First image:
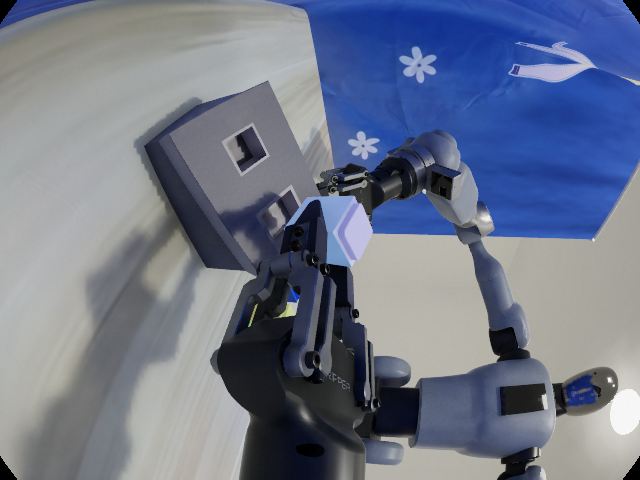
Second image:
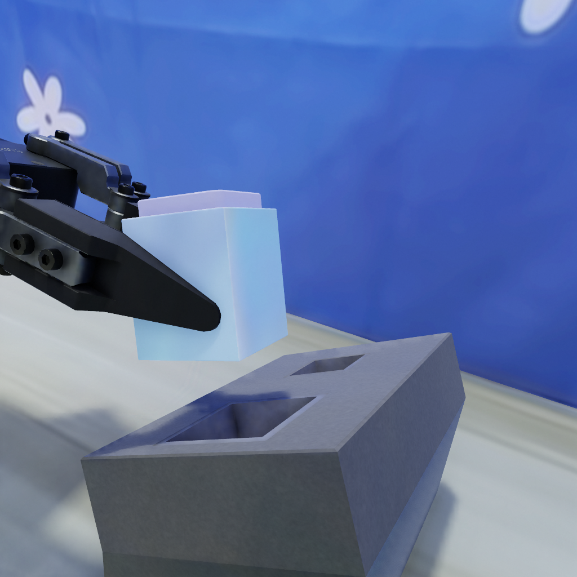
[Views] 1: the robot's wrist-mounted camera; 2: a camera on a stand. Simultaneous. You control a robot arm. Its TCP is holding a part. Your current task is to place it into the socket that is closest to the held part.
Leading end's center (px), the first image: [306, 228]
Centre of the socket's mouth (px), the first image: [285, 219]
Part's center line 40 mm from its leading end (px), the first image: [355, 231]
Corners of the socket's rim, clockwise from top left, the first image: [259, 215], [290, 189], [307, 223], [280, 249]
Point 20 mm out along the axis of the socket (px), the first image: [302, 223]
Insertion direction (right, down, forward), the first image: [-0.71, -0.17, 0.69]
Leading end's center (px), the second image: [217, 347]
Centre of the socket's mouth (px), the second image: [244, 418]
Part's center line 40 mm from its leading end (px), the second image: [202, 207]
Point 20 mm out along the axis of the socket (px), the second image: [229, 352]
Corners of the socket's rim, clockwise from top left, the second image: [165, 441], [231, 404], [317, 396], [262, 437]
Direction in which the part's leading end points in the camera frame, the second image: [0.09, 0.99, 0.10]
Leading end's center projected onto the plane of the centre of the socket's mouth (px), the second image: [234, 422]
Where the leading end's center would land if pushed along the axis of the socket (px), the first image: [286, 224]
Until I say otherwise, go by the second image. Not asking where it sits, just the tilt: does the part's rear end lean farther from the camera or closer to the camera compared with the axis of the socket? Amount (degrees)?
Closer, 5°
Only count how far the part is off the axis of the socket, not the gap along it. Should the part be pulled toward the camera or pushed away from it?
pushed
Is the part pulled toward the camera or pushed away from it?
pulled
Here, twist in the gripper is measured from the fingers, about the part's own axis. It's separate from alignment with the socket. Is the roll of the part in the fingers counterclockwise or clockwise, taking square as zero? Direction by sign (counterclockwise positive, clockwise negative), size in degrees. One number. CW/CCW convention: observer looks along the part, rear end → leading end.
-1
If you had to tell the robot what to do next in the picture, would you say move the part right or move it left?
I'd say move it right.
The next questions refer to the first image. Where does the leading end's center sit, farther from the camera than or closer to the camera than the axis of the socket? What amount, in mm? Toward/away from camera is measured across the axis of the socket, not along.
Farther, 2.1 mm
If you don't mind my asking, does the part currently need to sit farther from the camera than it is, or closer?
closer
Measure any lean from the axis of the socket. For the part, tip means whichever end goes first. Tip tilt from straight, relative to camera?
6° toward the camera.
